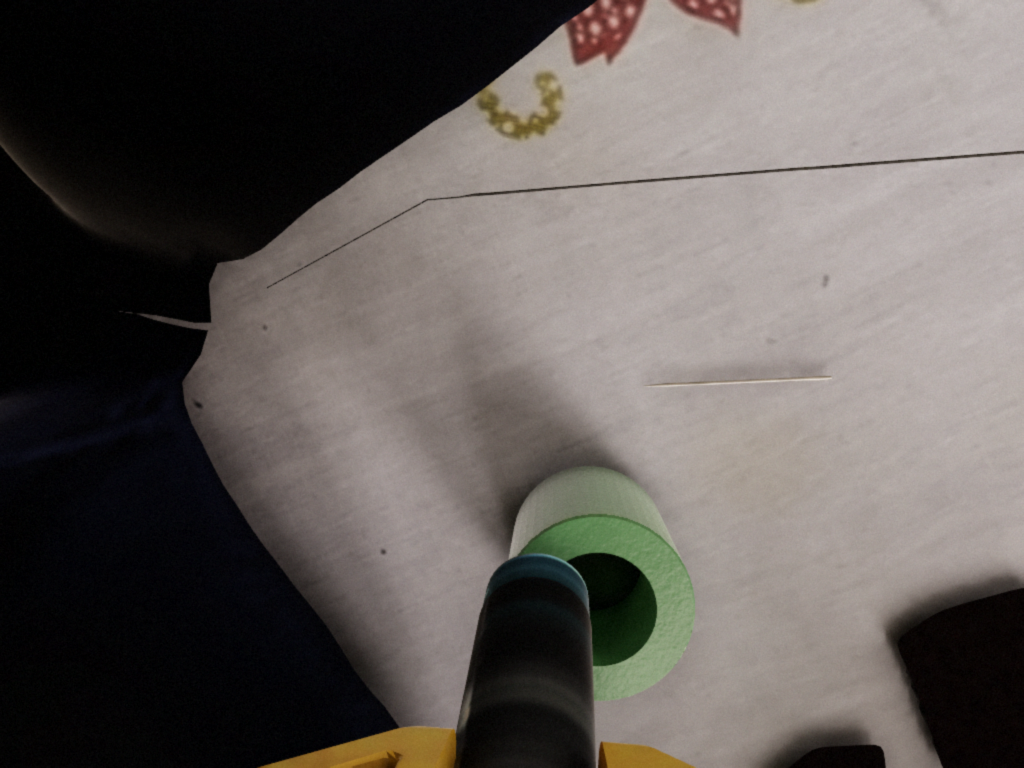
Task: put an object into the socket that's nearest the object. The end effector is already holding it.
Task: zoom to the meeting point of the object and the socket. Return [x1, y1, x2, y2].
[350, 398, 720, 768]
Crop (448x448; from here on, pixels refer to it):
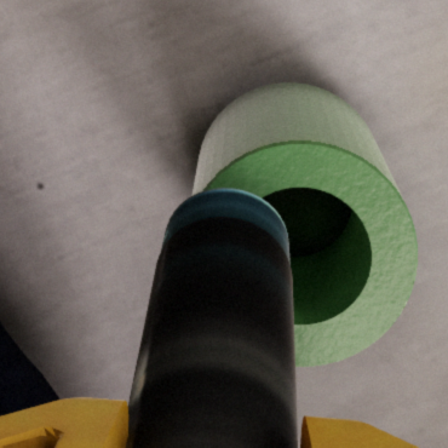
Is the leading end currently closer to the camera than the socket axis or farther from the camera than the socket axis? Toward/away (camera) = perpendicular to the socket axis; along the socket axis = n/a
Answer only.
Closer
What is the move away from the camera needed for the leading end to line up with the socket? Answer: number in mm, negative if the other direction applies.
5.6
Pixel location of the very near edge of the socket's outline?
(297, 187)
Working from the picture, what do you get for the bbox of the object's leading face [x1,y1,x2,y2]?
[164, 187, 289, 294]
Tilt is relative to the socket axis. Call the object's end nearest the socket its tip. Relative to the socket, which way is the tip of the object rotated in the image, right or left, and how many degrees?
Right, 2 degrees
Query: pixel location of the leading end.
(226, 241)
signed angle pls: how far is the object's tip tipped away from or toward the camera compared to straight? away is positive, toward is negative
-14°
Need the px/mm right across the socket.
7.8
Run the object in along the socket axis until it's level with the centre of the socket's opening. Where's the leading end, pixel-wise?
(228, 216)
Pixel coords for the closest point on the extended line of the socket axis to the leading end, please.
(304, 284)
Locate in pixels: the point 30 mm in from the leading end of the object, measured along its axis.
(211, 425)
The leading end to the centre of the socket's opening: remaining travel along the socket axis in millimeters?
9.5 mm
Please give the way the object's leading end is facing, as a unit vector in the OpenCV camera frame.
[0.07, -0.34, 0.94]
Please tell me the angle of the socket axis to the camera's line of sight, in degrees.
20°
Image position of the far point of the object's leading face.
(230, 294)
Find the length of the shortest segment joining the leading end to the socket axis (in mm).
10.6 mm
